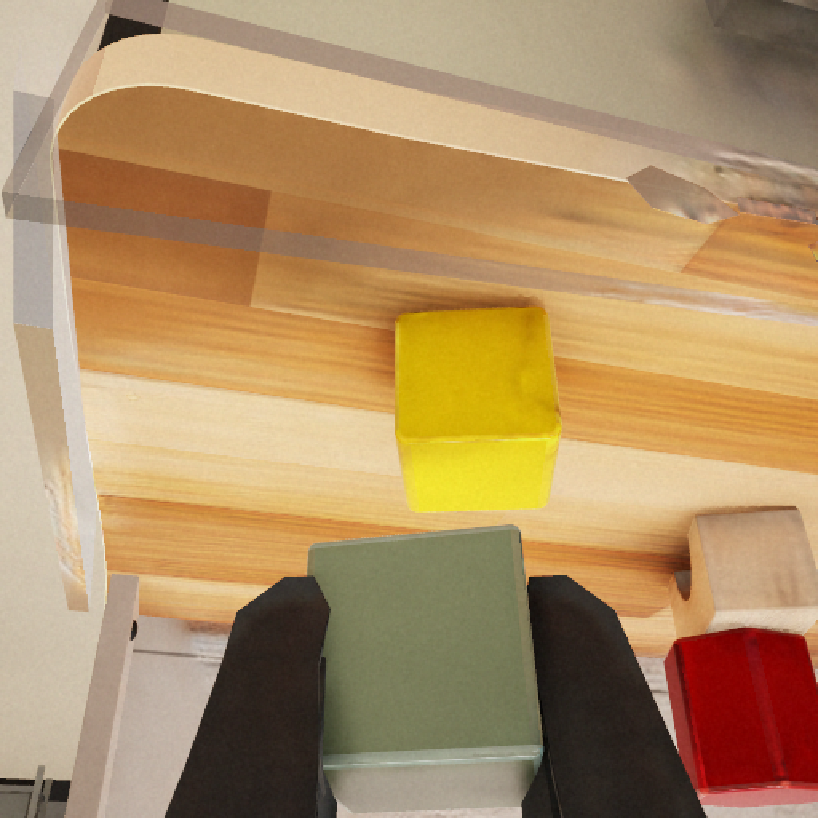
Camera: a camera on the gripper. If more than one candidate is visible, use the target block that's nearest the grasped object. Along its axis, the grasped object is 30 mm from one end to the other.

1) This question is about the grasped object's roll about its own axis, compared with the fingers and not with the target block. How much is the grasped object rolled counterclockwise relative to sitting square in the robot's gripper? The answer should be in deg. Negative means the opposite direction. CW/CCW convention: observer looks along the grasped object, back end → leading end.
9
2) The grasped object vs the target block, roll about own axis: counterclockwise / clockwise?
counterclockwise
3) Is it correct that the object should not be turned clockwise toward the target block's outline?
No
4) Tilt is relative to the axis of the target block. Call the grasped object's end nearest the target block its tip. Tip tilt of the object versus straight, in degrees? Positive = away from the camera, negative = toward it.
+4°
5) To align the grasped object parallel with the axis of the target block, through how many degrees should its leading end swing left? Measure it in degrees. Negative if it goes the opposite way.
0
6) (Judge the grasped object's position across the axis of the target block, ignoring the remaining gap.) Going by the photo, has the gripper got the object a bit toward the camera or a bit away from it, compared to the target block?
A bit toward the camera, 19.3 mm.
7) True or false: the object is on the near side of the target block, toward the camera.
True
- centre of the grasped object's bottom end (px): [426, 573]
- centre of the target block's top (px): [478, 479]
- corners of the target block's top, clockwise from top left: [397, 443], [561, 436], [548, 510], [408, 515]
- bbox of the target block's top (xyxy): [397, 436, 561, 515]
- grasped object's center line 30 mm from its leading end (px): [431, 788]
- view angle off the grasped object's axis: 65°
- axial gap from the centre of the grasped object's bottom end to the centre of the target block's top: 25.5 mm
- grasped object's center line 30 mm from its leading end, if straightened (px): [430, 791]
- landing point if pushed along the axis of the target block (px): [423, 428]
